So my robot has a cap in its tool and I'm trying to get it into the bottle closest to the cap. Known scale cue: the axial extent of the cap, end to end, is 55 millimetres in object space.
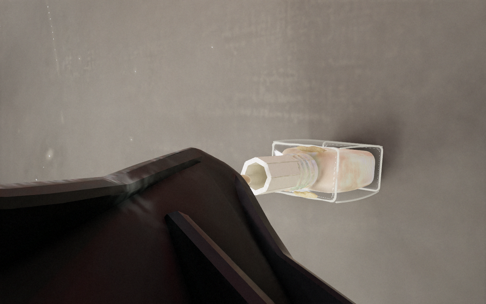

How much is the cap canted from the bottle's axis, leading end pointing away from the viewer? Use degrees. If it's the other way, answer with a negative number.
+19
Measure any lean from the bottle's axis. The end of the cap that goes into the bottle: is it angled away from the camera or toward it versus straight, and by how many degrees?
Away from the camera, 19°
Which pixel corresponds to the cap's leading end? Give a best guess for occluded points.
(246, 178)
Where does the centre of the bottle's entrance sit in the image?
(255, 176)
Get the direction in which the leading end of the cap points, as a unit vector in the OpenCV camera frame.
[0.31, -0.13, 0.94]
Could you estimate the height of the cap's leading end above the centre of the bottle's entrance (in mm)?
5.3
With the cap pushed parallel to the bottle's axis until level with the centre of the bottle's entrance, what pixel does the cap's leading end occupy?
(257, 176)
